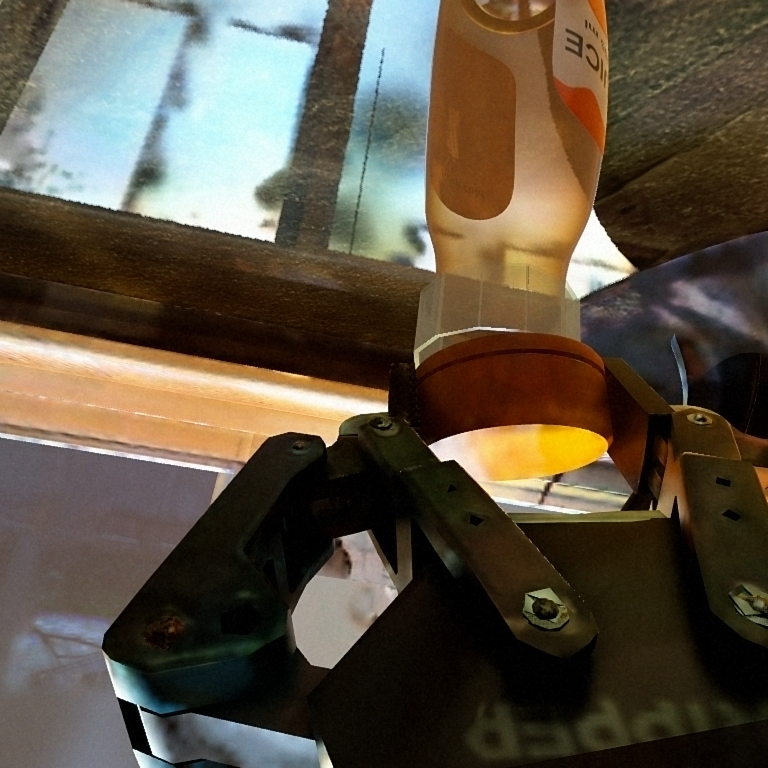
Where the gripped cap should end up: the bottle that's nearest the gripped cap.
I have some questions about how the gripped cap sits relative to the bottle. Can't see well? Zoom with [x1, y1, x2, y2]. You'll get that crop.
[370, 200, 670, 500]
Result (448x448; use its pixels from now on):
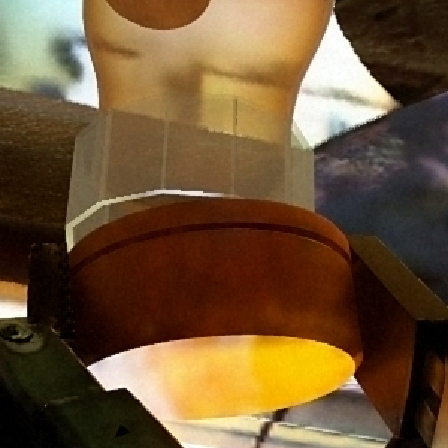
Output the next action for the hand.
Swing the gripped cap's back end 7 degrees to the left, pivoting on its leading end. Move the gripped cap 3.0 mm to the left and 0.8 mm away from the viewer. Then push it straight on.
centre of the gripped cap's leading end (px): (199, 265)
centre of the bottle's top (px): (184, 249)
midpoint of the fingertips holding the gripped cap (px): (193, 276)
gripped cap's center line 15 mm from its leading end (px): (207, 338)
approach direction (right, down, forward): [0.12, -0.92, 0.38]
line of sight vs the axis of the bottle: 65 degrees
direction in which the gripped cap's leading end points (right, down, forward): [0.00, -0.90, 0.43]
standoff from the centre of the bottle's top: 3.8 mm
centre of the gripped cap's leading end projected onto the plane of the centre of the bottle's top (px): (200, 248)
